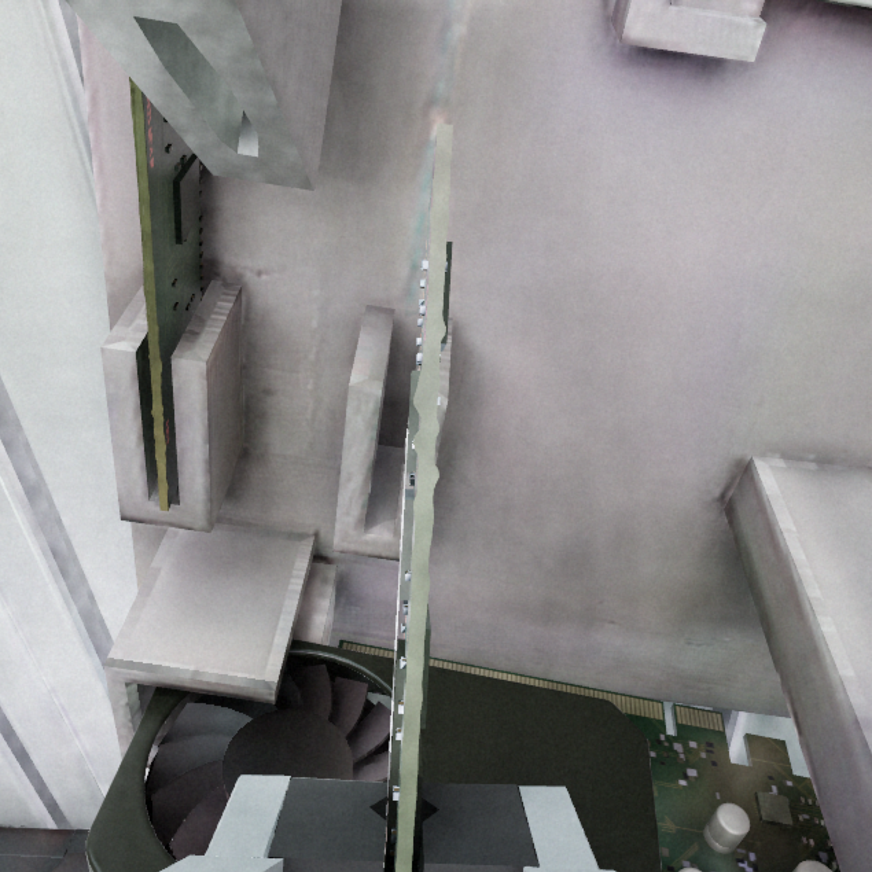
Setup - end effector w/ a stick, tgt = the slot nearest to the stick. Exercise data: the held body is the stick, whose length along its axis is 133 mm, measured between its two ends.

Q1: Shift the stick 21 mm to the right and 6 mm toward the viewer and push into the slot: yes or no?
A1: No. That move goes the wrong way. Tilt the stick's back end 5.0° to the left, pivoting on its leading end. Shift the stick 21 mm to the left and 6 mm toward the viewer. Then slide it straight in.

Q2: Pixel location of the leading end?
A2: [438, 176]

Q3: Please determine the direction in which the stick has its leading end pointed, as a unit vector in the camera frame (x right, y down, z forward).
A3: [0.06, -1.00, -0.03]

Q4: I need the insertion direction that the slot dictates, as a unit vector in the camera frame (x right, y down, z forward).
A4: [0.15, -0.99, -0.05]

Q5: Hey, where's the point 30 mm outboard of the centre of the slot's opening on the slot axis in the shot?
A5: [168, 450]

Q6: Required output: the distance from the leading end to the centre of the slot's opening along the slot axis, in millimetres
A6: 1

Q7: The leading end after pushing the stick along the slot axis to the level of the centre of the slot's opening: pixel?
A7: [439, 166]

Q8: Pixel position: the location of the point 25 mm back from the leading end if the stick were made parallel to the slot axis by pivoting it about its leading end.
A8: [400, 432]
